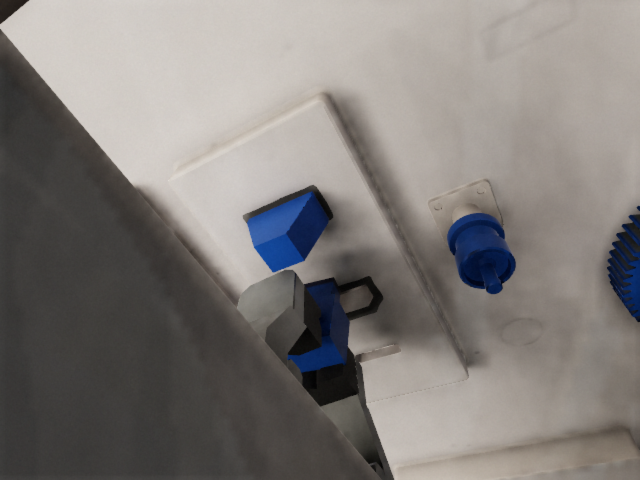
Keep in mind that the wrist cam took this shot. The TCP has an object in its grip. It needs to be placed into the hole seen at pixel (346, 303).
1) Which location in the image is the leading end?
[314, 291]

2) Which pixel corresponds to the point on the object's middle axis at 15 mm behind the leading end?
[308, 326]

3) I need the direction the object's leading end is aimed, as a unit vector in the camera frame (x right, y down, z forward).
[0.12, -0.59, 0.80]

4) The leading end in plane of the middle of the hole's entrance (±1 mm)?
Yes

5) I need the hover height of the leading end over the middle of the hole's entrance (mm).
0.9

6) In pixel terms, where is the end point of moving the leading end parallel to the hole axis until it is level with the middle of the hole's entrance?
[315, 290]

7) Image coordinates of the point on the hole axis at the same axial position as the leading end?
[346, 305]

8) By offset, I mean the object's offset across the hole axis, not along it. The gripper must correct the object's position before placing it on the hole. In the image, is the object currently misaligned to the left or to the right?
To the left

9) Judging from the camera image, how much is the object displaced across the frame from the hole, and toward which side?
10.5 mm toward the left

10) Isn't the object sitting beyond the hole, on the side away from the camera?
No

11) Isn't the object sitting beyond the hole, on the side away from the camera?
No

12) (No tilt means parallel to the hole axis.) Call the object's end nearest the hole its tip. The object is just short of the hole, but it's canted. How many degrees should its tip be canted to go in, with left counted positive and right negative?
+2.2°

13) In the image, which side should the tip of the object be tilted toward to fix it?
Left
